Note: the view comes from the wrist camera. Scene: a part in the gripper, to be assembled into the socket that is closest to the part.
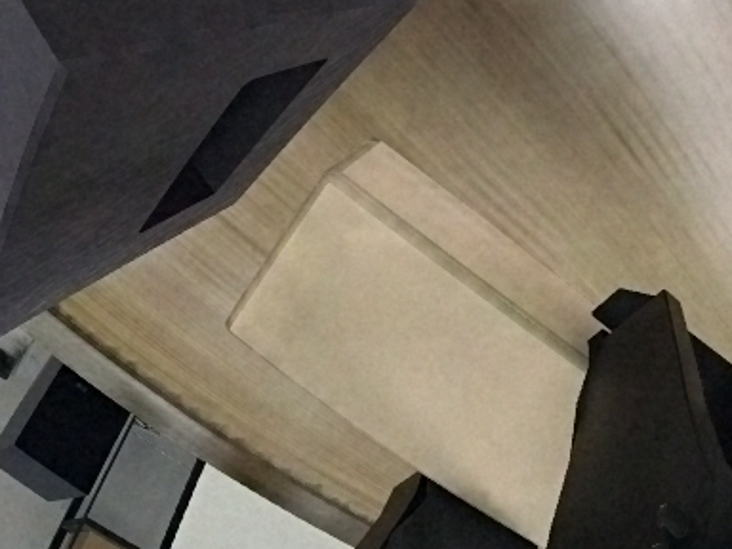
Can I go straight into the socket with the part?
Not yet. Swing the part's rear end 12 degrees left, pivoting on its leading end. Twist it 5 degrees counterclockwise, as seen from its rear end. Shift the part 2.7 mm away from the camera. Then push it straight in.

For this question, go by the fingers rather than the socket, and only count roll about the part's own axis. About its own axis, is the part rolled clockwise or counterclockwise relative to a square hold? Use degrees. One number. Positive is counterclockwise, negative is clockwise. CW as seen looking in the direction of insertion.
-6
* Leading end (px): [288, 231]
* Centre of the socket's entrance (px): [226, 149]
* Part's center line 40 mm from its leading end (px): [532, 413]
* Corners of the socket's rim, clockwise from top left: [246, 81], [331, 55], [214, 194], [136, 235]
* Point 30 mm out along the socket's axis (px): [368, 323]
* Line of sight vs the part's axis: 83 degrees
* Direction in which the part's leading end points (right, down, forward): [-0.79, -0.61, 0.02]
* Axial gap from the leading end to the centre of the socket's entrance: 14.2 mm
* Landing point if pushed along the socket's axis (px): [221, 146]
